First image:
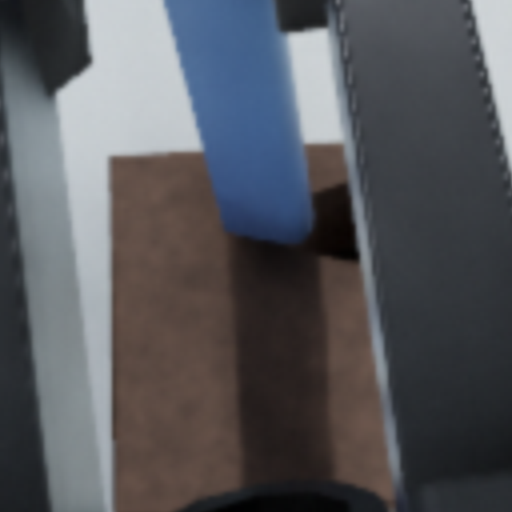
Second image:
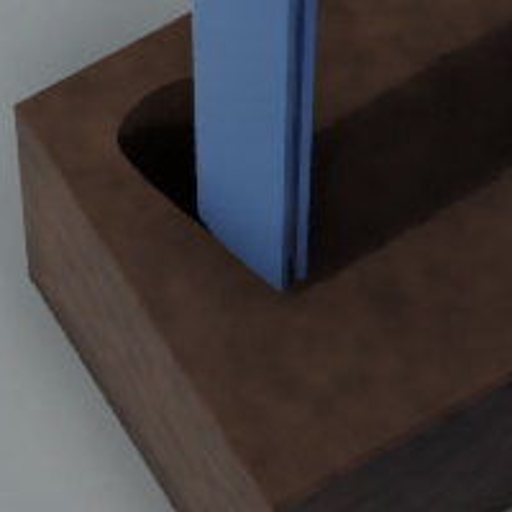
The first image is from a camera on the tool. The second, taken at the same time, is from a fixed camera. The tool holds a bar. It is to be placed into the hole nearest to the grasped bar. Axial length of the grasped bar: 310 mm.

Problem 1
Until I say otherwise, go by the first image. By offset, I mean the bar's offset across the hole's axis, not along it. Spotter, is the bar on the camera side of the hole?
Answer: No
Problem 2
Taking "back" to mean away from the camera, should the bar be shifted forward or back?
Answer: forward
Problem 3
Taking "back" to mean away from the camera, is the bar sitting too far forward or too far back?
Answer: too far back
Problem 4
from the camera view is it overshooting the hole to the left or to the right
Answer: to the left
